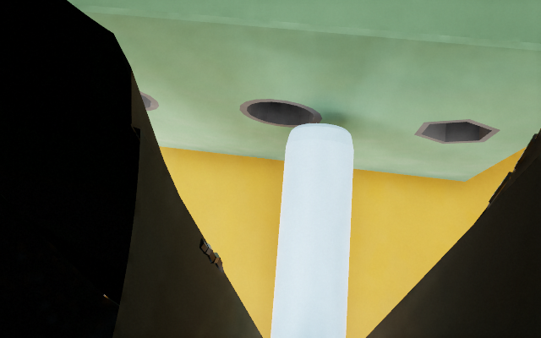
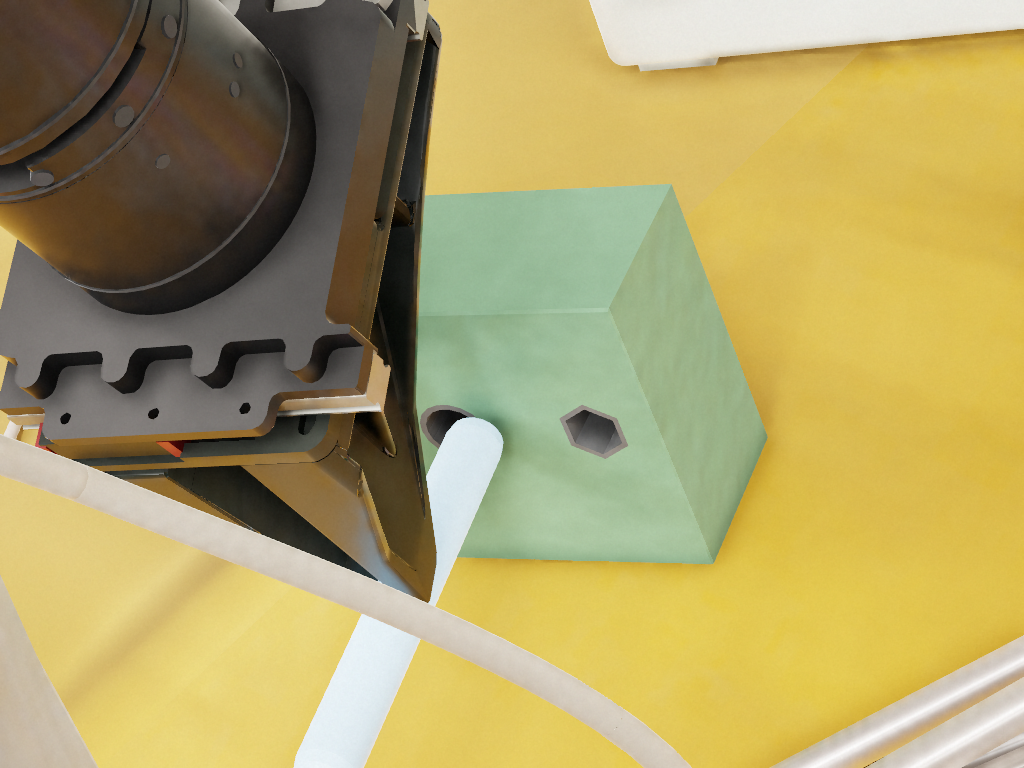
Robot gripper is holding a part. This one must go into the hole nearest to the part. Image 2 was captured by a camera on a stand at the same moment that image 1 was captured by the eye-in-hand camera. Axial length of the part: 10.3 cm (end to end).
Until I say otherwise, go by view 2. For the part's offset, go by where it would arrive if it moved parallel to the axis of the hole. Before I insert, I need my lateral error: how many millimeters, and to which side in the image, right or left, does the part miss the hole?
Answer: 4.9 mm, right
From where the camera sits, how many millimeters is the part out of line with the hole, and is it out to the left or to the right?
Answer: 4.9 mm, to the right
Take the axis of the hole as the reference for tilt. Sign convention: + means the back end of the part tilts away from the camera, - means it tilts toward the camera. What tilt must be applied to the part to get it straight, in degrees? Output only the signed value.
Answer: +2
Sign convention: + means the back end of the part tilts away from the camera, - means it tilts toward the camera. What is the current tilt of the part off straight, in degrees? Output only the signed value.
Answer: -2
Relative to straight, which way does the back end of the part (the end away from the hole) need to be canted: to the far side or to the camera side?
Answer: Far side
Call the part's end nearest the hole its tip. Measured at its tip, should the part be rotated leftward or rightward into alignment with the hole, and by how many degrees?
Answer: Rightward, 3°
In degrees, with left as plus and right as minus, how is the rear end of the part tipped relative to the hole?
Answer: -3°
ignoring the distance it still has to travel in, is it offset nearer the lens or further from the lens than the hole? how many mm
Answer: nearer the lens, 7.7 mm
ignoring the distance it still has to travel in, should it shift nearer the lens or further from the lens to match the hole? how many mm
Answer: further from the lens, 7.7 mm
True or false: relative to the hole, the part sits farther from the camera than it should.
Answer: False
